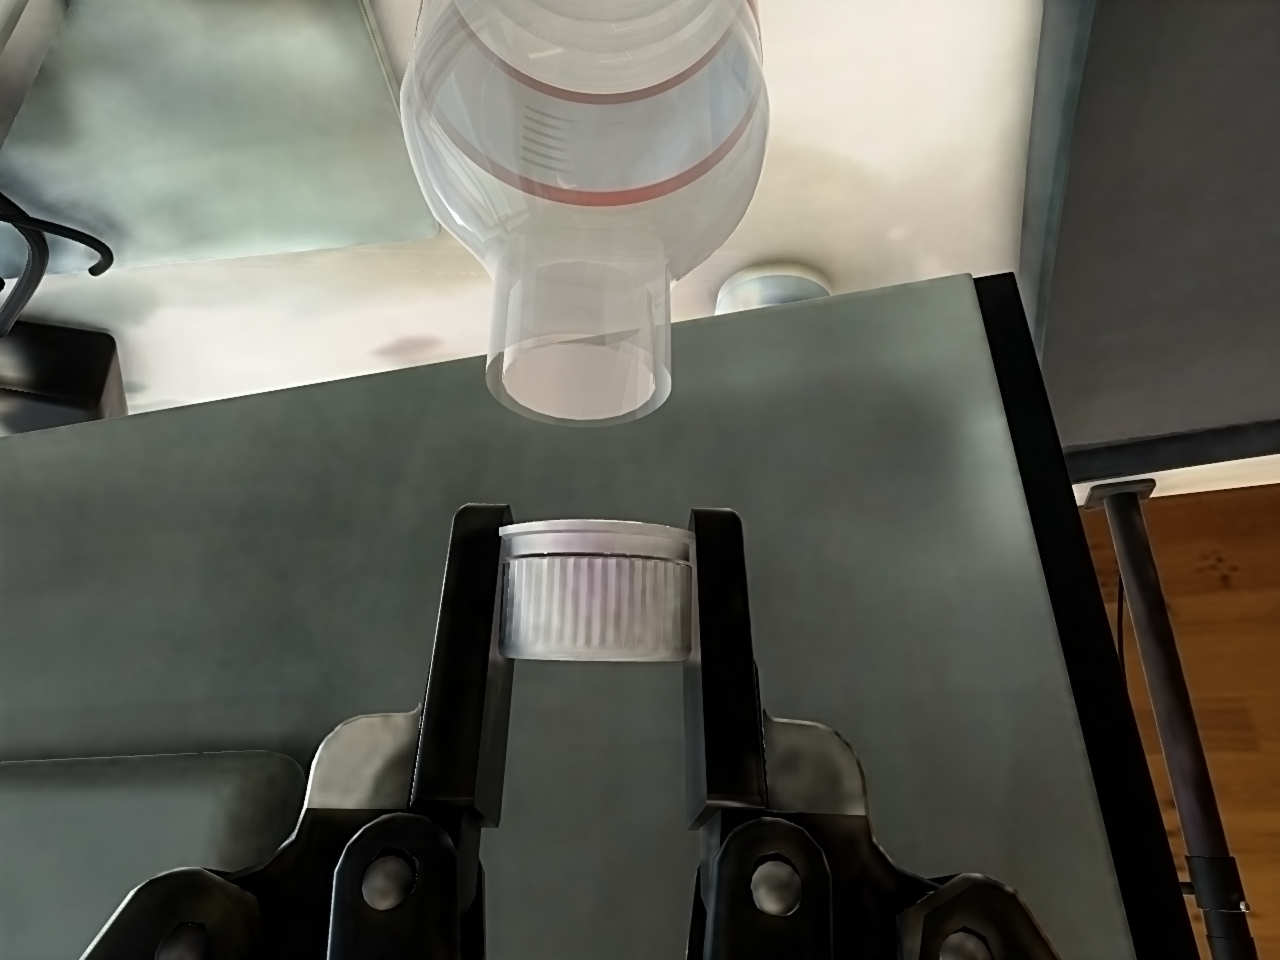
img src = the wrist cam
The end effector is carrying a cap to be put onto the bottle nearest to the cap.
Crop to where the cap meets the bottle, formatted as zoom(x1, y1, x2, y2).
zoom(390, 250, 860, 720)
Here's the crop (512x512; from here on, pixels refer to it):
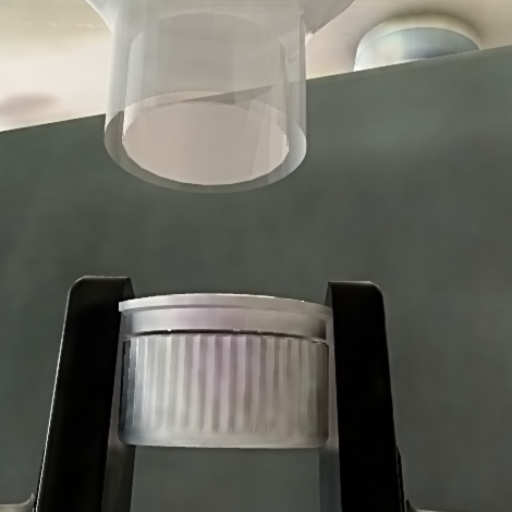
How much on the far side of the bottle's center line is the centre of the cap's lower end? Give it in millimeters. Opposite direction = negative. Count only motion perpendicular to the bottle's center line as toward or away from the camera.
-0.4
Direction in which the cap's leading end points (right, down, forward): [0.02, -0.98, 0.20]
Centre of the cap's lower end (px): [226, 307]
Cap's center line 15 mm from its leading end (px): [222, 432]
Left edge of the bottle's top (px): [121, 144]
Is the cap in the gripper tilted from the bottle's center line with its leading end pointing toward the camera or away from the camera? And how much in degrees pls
Toward, 12°
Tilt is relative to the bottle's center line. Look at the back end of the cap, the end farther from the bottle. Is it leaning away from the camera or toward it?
Away
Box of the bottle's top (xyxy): [122, 101, 289, 185]
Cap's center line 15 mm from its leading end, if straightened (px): [223, 429]
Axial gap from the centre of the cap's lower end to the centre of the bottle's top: 22.7 mm
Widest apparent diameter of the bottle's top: 166 px
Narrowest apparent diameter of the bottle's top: 83 px
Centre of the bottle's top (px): [206, 147]
